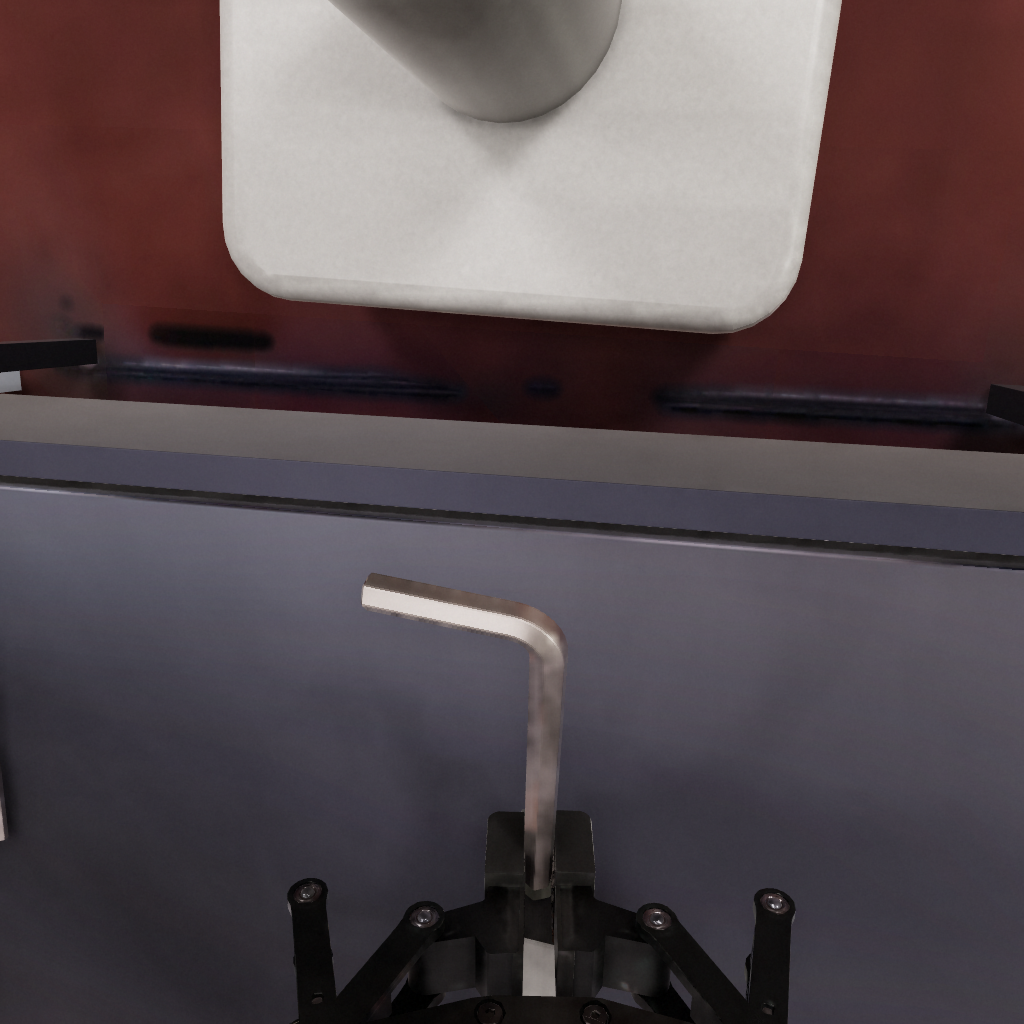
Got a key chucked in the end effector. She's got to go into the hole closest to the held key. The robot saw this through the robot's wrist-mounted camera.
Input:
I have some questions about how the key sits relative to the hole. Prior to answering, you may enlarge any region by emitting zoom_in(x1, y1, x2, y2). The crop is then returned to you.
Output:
zoom_in(410, 720, 700, 1010)
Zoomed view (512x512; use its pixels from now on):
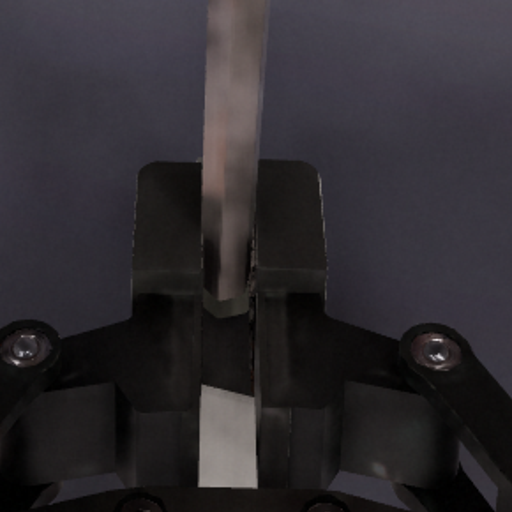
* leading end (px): [224, 277]
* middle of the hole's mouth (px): [225, 294]
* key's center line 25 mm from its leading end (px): [230, 163]
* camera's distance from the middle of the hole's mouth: 19.9 cm
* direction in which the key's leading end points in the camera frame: [-0.01, 0.77, 0.64]
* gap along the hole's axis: 9 mm
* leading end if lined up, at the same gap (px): [226, 240]
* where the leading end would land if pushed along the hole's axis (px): [223, 331]
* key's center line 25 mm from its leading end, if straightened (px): [229, 117]

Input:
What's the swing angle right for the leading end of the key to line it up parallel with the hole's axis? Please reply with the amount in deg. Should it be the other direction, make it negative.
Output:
1

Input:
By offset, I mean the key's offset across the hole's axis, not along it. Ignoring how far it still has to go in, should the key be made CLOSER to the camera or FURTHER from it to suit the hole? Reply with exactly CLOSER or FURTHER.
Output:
FURTHER

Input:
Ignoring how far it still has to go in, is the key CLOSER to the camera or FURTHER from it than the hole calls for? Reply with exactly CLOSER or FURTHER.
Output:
CLOSER

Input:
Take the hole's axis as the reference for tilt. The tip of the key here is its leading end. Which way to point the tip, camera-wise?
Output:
Toward the camera.

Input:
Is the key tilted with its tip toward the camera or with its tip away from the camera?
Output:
It's tilted 14° with its tip away from the camera.
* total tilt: 14°
